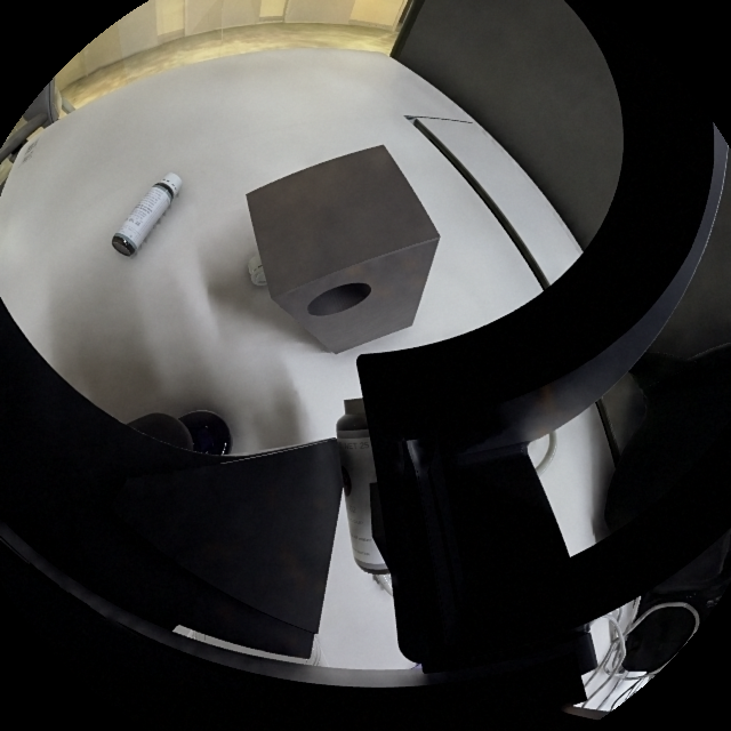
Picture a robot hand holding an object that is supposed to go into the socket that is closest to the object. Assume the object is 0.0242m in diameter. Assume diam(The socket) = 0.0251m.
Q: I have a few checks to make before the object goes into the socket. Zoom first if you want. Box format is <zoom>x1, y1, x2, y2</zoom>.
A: <zoom>190, 230, 600, 640</zoom>
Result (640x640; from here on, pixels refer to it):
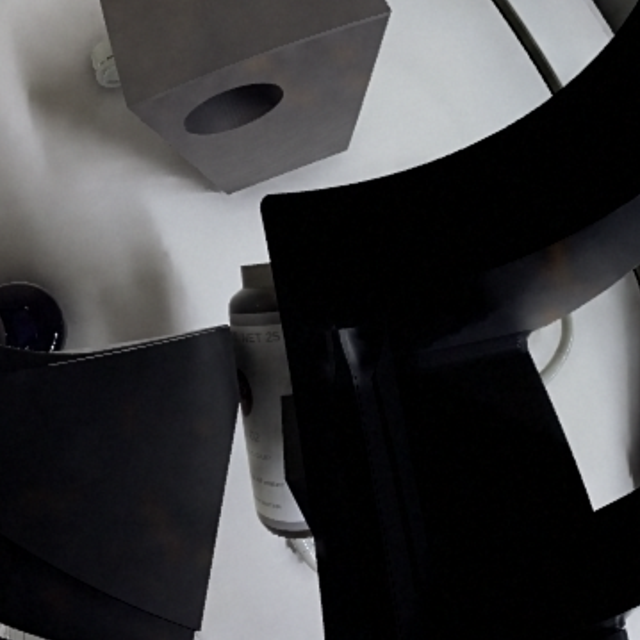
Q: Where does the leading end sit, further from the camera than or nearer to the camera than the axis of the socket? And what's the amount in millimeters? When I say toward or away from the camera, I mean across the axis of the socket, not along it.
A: 8.8 mm further
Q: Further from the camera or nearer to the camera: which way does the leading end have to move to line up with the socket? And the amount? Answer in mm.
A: 8.8 mm nearer
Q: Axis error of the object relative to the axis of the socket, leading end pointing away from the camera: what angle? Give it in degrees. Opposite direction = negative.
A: -1
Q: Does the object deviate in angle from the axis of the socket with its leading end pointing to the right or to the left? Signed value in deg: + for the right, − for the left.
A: 14
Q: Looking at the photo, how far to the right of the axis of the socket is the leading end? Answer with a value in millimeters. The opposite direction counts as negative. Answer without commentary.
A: -3.8
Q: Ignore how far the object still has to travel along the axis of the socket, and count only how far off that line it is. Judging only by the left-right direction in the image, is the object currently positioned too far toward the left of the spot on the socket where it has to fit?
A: Yes
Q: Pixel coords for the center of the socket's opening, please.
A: (234, 110)
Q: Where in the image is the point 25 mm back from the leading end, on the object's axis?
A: (284, 363)
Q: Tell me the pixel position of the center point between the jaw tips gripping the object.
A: (277, 334)
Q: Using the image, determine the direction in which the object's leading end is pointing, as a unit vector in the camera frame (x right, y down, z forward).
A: [-0.11, -0.99, 0.11]
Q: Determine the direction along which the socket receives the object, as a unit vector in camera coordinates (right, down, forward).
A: [-0.35, -0.93, 0.13]
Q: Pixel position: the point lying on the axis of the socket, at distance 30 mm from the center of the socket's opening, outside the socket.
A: (277, 228)
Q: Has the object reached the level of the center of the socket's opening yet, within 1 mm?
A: no
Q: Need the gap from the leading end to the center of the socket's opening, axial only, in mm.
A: 36.4
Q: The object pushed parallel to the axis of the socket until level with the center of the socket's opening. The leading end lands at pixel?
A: (224, 127)
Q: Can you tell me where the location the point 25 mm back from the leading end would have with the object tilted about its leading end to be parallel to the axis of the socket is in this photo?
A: (308, 357)
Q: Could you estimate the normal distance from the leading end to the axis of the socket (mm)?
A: 9.6
